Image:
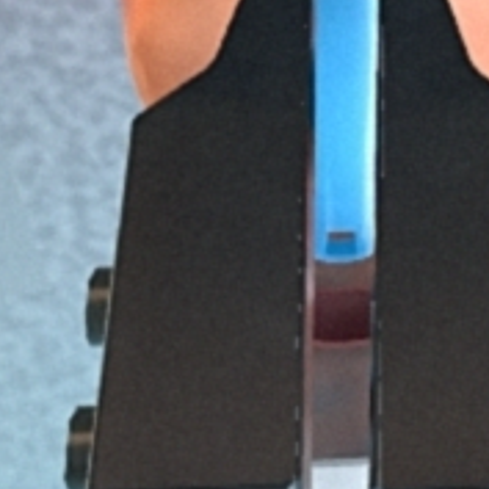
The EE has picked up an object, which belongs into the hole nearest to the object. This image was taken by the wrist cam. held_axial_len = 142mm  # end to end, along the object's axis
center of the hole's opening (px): (340, 316)
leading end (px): (340, 244)
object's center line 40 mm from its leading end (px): (342, 41)
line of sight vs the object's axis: 31.3°
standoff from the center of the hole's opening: 1.0 cm
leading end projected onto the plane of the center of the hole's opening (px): (340, 305)
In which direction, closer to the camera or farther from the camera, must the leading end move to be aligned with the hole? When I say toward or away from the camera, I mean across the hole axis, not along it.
closer
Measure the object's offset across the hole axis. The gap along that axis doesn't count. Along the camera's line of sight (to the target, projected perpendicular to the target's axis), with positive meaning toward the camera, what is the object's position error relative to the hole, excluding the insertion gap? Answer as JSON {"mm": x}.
{"mm": -2}
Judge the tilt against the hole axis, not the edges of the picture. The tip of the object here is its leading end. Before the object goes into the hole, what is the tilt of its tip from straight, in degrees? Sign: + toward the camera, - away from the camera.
-19.5°
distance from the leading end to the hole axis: 0.2 cm
